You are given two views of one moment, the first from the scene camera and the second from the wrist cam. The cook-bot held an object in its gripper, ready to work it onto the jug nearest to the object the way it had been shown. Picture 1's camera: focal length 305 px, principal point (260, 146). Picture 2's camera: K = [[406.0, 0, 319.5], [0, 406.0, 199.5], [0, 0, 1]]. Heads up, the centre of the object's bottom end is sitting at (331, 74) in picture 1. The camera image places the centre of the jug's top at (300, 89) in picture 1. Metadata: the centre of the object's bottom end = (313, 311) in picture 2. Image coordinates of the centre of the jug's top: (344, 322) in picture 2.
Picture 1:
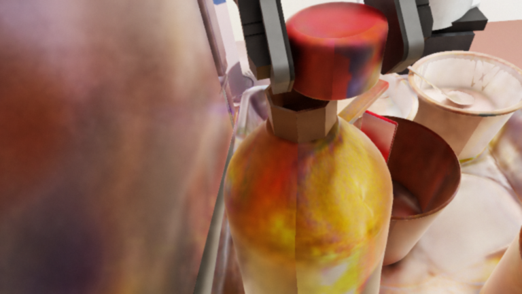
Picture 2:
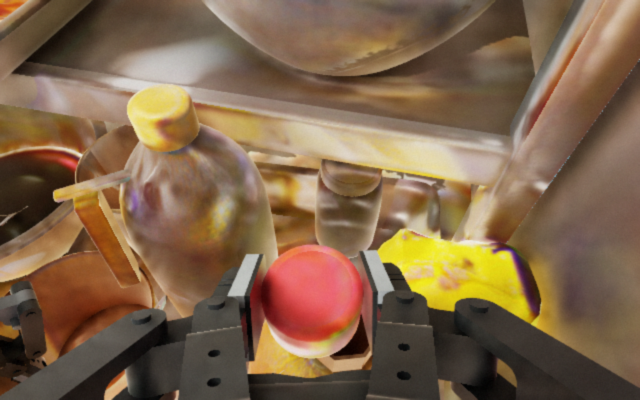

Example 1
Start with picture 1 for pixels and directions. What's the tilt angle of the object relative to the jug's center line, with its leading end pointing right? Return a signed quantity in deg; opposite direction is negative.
0
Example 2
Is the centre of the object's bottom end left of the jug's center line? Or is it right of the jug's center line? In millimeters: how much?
Right, 12.6 mm
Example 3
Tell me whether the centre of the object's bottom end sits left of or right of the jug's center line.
Right
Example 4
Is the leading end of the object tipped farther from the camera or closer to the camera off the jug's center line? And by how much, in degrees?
Closer, 1°
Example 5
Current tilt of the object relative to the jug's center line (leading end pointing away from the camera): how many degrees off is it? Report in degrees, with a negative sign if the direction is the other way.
-1
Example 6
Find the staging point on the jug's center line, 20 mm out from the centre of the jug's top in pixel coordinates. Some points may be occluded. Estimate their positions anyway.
(297, 45)
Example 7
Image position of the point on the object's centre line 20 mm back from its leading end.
(333, 24)
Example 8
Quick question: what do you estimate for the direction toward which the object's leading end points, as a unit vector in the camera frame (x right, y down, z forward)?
[0.13, 0.69, 0.71]
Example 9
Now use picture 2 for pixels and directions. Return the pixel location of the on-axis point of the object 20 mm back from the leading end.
(312, 289)
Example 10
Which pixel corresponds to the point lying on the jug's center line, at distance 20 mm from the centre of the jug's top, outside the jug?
(348, 301)
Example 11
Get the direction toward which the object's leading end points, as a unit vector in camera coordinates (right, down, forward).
[0.00, 0.59, 0.80]
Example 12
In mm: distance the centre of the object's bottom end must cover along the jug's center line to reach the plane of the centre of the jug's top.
6.2 mm
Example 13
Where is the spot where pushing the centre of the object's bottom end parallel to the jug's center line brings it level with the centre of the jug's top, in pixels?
(313, 317)
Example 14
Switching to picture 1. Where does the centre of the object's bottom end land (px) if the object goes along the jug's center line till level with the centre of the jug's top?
(331, 87)
